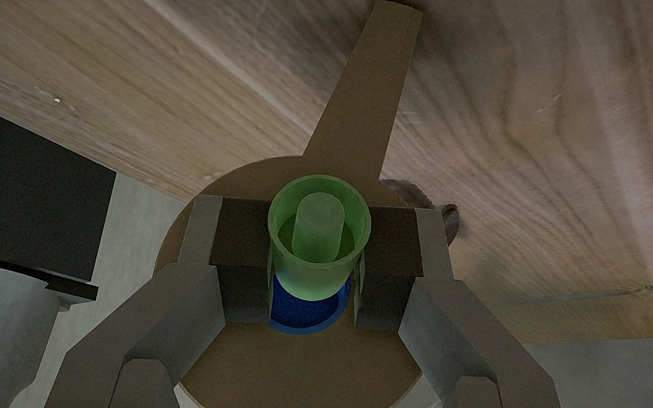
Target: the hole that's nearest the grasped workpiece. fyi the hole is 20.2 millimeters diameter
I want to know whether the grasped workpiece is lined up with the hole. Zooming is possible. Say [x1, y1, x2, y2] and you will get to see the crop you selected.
[220, 180, 420, 380]
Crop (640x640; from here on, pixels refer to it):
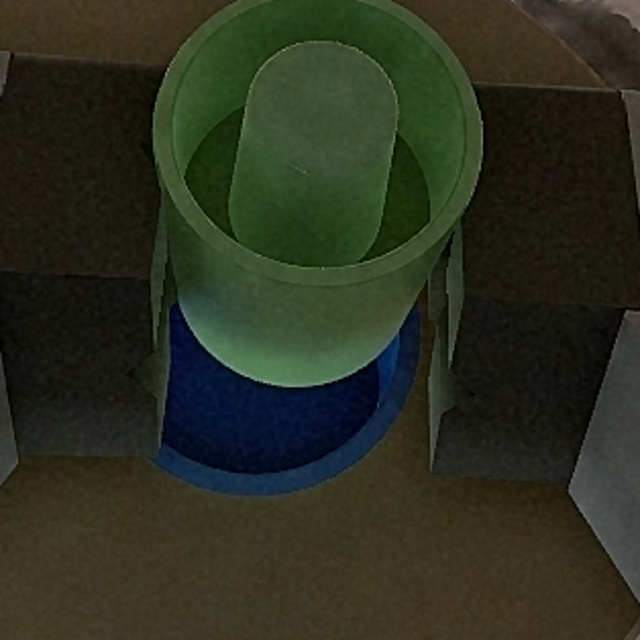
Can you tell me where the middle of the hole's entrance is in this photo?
(256, 328)
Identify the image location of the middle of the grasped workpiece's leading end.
(294, 269)
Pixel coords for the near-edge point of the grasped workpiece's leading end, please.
(282, 388)
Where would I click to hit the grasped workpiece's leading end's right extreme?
(414, 282)
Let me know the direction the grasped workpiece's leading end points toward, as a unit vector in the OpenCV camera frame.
[-0.08, 0.42, 0.91]
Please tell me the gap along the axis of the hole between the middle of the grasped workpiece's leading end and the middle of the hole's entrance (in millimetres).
9.2 mm
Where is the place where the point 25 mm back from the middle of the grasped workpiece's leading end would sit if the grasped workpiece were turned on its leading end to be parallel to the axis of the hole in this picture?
(314, 125)
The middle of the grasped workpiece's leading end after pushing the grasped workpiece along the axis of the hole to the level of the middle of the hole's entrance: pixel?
(289, 308)
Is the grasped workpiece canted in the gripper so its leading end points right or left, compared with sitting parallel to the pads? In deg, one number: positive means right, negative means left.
-2
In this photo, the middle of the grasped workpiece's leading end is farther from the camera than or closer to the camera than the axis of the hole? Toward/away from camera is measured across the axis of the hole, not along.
farther
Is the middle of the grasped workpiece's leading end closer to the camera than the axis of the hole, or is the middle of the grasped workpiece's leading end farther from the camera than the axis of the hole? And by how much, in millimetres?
farther, 1.7 mm
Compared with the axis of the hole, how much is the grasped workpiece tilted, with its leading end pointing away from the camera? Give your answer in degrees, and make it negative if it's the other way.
-1
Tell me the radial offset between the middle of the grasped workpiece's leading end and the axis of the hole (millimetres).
2.8 mm
